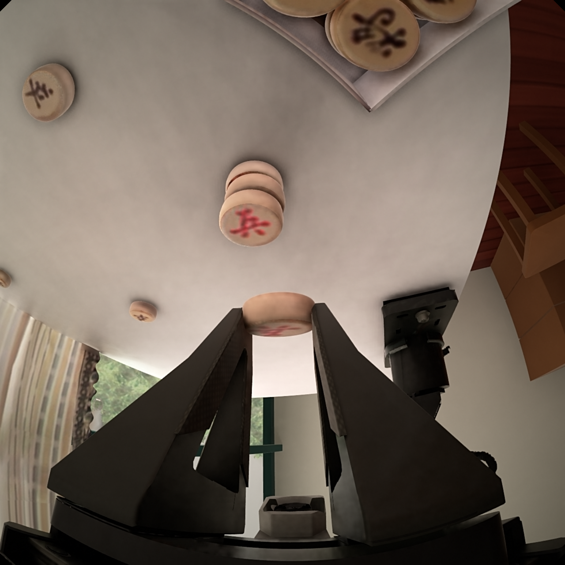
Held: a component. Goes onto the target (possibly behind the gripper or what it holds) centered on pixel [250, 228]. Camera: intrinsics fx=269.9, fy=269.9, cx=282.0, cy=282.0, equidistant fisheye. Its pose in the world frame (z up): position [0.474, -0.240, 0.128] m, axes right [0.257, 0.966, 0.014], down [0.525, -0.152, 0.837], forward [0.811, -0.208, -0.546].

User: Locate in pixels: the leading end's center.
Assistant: x=278, y=303
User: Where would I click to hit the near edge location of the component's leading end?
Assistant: x=281, y=290
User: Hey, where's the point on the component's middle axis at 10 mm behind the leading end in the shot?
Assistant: x=279, y=330
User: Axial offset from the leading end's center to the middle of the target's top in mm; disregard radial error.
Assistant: 30.6 mm
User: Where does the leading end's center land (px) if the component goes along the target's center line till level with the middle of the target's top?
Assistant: x=278, y=239
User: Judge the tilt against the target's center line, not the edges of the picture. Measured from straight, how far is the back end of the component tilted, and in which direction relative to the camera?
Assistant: 10°, away from the camera
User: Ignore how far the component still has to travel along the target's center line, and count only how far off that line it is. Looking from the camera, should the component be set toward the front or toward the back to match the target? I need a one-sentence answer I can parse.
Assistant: It should be set toward the front.
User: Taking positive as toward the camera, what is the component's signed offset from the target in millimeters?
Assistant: -6.7 mm
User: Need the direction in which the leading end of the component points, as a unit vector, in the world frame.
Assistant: [-0.17, 0.02, -0.99]
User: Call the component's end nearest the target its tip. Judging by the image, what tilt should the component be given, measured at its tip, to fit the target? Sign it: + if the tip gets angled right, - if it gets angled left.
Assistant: 2°
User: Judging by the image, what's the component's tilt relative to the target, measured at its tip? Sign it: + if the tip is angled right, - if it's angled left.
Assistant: -2°
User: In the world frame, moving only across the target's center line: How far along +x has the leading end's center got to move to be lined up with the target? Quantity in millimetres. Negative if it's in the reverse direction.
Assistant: -10.2
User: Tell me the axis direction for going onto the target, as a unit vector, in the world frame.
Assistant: [0.00, 0.00, -1.00]
